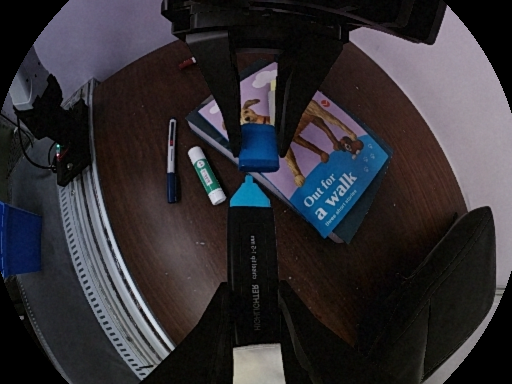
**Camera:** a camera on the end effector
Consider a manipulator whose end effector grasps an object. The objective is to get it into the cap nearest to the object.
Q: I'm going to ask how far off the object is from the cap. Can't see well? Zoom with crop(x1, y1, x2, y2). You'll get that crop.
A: crop(200, 130, 300, 230)
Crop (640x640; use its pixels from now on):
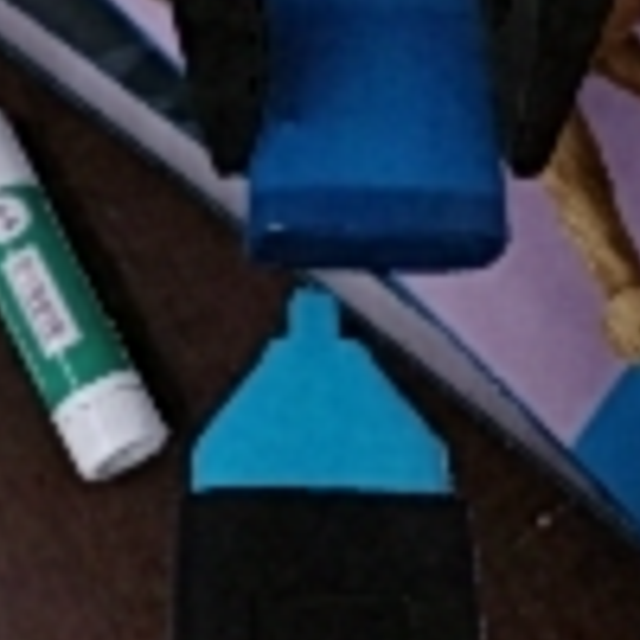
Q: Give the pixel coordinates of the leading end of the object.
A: [313, 290]
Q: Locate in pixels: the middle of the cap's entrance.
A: [378, 251]
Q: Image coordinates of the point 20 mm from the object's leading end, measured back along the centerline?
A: [319, 467]
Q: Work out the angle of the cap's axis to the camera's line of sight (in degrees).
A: 71 degrees
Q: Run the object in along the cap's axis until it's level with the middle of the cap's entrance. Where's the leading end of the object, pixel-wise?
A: [312, 253]
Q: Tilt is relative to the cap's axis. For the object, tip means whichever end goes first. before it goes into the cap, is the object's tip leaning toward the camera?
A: no
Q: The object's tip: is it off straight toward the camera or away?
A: Away, by 18°.
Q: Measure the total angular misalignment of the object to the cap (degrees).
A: 18 degrees
